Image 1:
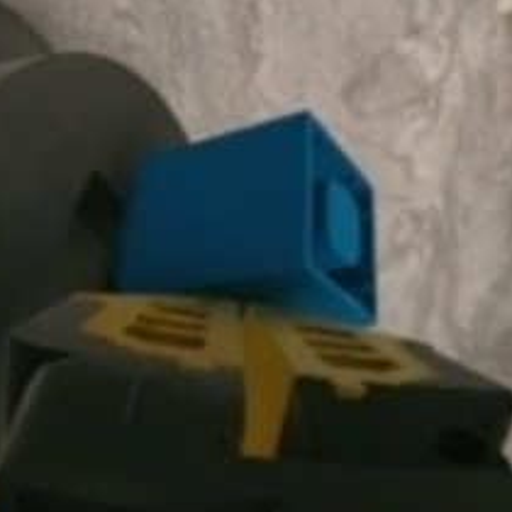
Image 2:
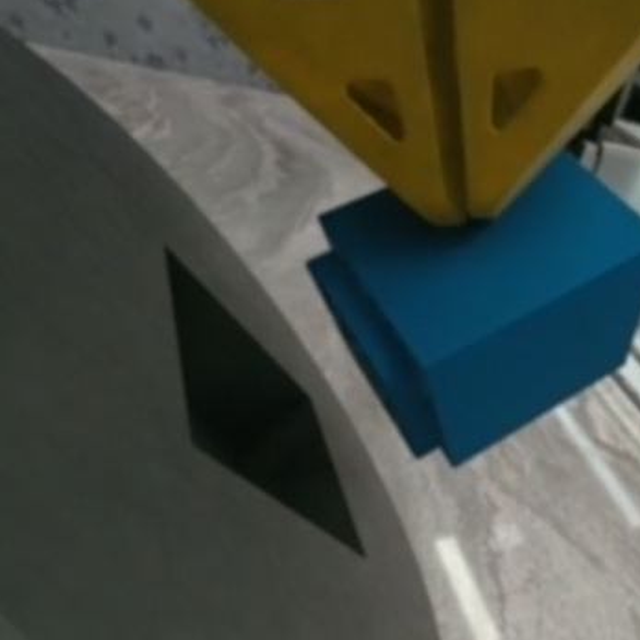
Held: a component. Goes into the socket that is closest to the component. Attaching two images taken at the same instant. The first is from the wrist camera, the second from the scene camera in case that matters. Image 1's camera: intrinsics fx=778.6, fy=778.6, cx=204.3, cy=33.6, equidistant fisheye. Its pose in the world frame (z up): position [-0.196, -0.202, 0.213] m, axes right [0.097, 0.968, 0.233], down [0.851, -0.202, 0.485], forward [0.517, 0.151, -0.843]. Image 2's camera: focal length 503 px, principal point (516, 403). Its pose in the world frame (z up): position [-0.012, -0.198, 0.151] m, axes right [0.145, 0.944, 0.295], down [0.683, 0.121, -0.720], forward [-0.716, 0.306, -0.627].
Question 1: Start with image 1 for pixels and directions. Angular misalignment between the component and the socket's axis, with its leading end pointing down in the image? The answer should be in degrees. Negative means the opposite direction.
9
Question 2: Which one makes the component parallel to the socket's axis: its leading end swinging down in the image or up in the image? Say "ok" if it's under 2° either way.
Up
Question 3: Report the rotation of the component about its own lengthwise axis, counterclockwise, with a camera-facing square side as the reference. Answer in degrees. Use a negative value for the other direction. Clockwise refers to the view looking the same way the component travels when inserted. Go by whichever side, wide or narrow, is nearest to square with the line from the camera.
-30
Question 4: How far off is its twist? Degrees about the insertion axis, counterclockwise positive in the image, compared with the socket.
+9
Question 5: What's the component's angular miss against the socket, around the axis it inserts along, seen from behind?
9 degrees counterclockwise
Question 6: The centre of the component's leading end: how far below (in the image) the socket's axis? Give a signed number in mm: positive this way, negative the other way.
-5
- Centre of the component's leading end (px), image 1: (157, 259)
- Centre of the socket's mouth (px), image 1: (108, 281)
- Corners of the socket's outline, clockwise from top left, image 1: (94, 166), (170, 258), (122, 389), (29, 308)
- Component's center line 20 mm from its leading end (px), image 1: (239, 243)
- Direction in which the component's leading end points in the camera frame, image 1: [-0.84, 0.30, 0.45]
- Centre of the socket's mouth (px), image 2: (272, 412)
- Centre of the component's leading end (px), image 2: (363, 368)
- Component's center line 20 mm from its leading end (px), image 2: (474, 311)
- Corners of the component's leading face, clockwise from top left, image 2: (298, 252), (381, 384), (419, 467), (352, 358)
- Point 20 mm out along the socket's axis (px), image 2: (398, 344)
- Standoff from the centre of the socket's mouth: 13 mm
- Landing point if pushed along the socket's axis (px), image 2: (283, 411)
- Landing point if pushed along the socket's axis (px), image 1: (106, 258)
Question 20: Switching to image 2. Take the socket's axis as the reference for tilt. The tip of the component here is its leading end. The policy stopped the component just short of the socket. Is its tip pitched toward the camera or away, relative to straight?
Its tip is pitched toward the camera.
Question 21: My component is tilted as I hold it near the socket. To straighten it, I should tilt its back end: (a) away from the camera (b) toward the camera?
b
